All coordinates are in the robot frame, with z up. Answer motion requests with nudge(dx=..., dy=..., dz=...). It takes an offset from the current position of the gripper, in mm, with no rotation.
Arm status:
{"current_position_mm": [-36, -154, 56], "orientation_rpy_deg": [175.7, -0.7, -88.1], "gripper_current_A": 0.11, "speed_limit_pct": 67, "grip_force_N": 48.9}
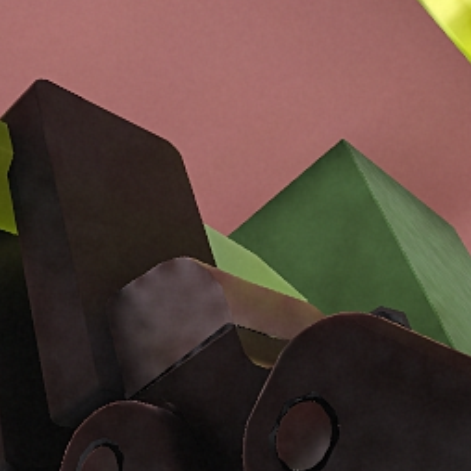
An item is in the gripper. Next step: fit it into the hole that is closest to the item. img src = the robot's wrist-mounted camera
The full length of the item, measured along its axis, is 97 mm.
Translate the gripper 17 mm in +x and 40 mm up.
nudge(dx=17, dy=0, dz=40)
